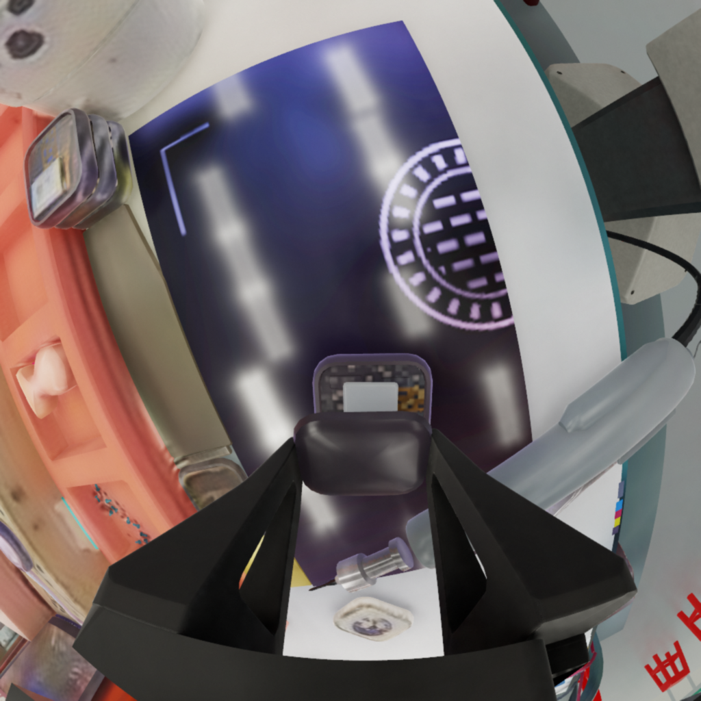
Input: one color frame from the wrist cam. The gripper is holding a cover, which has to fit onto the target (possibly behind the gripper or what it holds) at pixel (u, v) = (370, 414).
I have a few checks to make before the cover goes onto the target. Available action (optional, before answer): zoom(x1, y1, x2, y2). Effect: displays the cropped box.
zoom(250, 340, 490, 580)
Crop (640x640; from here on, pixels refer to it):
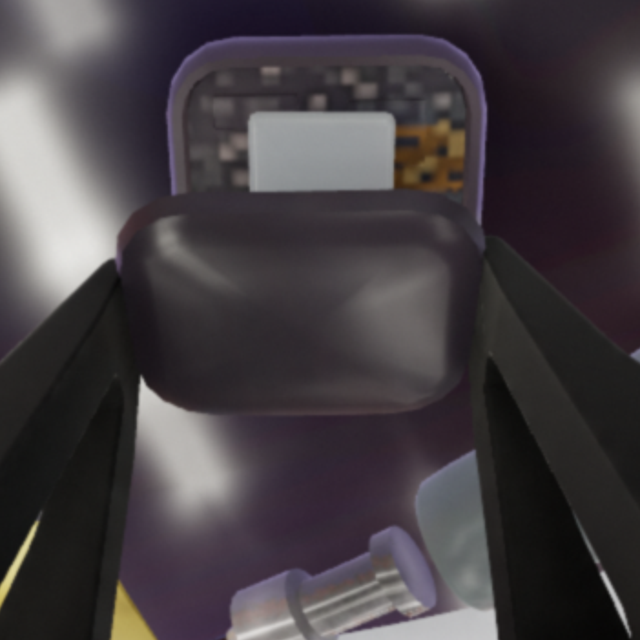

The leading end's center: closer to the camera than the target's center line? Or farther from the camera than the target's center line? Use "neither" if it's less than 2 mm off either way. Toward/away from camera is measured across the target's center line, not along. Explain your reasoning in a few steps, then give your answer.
Leading end at (301, 305), target at (321, 199)
Gap along the axis ≈ 20.4 mm
Pushed straight on, it lands at (305, 230)
Its miss has a component of 31.5 px farther from the camera
Scale that way ≈ 6.45 px/mm
Offset = 31.5 / 6.45 = 4.9 mm
Answer: Farther

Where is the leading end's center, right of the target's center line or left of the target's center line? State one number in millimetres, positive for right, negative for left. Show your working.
Leading end at (301, 305), target at (321, 199)
Gap along the axis ≈ 20.4 mm
Pushed straight on, it lands at (305, 230)
Its miss has a component of 15.0 px left
Scale that way ≈ 7.18 px/mm
Offset = 15.0 / 7.18 = 2.1 mm
Answer: -2.1

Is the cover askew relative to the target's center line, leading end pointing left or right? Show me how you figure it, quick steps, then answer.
Leading end at (301, 305)
10 mm back along its center line: (301, 366)
If it were straight, that would be at (299, 351)
The difference has a component of 2.6 px right
At about 8.98 px/mm, that's 2.6 / 8.98 = 0.3 mm
Its back end leans asin(0.3 / 10) = 2° that way, so its leading end points left
Answer: Left

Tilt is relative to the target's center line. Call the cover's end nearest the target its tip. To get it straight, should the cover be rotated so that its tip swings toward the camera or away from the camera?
Away from the camera
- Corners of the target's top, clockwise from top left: (246, 116), (397, 117), (391, 275), (249, 274)
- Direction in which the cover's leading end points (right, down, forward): [0.03, -0.45, 0.89]
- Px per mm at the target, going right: 7.2
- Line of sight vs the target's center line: 25 deg
